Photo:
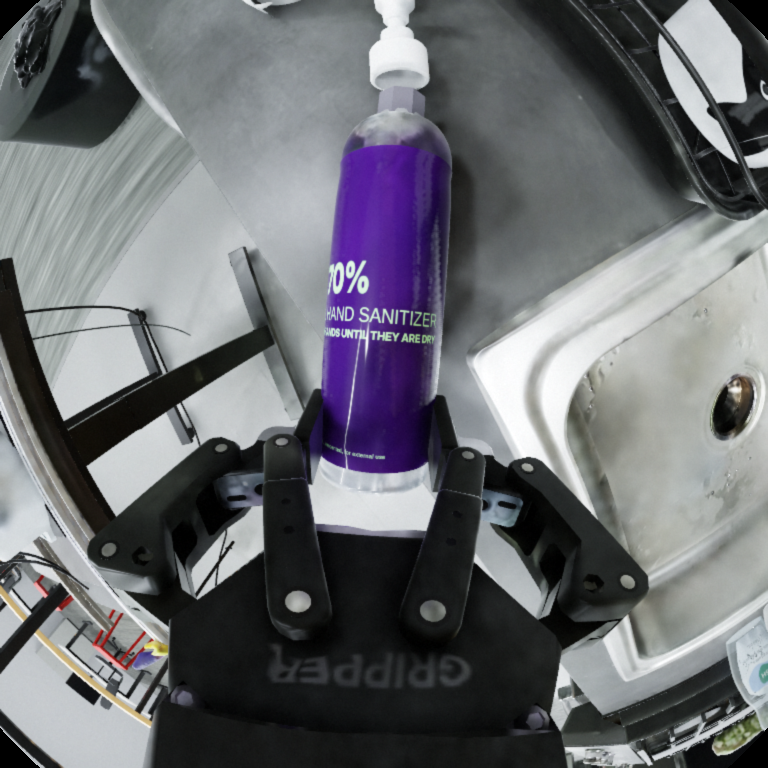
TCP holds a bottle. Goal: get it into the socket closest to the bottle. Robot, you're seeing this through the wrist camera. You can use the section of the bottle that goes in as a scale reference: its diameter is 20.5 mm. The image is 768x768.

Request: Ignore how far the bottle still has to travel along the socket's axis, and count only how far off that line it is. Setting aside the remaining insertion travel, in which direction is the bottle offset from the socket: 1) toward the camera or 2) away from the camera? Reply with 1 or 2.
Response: 2
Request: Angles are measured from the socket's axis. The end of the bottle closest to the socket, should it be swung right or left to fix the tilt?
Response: It should be swung left.
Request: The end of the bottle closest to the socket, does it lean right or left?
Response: It leans right.
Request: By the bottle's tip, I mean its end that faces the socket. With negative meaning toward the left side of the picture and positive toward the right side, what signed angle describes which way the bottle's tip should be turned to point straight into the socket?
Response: -6°
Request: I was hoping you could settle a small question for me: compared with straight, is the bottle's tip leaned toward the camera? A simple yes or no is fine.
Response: No
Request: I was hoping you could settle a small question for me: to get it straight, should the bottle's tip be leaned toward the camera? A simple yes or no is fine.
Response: Yes
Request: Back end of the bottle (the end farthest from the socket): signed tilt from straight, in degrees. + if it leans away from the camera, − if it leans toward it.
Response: -11°
